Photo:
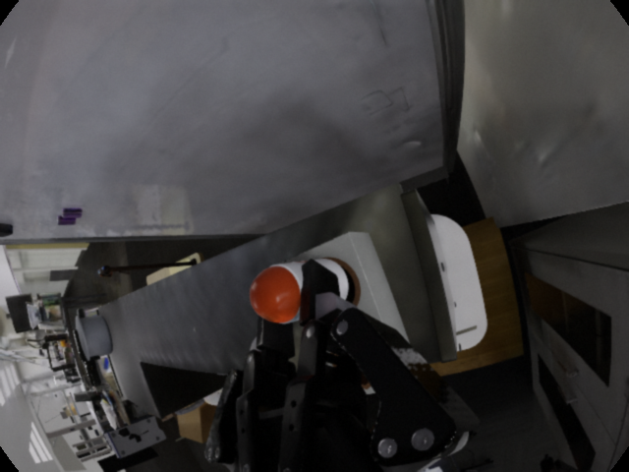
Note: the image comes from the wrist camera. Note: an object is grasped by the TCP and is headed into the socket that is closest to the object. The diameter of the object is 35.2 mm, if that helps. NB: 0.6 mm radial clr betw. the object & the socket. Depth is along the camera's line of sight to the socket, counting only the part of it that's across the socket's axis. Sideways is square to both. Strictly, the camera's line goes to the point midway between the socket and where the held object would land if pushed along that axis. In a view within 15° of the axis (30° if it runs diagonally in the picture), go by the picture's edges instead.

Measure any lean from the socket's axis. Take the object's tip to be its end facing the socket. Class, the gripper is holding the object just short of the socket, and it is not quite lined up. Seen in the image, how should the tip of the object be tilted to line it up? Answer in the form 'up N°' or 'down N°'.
up 5°
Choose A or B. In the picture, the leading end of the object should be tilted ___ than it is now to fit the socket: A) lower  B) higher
B
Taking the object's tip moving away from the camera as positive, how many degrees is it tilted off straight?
-5°
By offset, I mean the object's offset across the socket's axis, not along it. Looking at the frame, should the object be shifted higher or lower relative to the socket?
Lower
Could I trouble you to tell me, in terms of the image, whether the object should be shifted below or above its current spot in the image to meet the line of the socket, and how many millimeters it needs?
Below, 3.6 mm
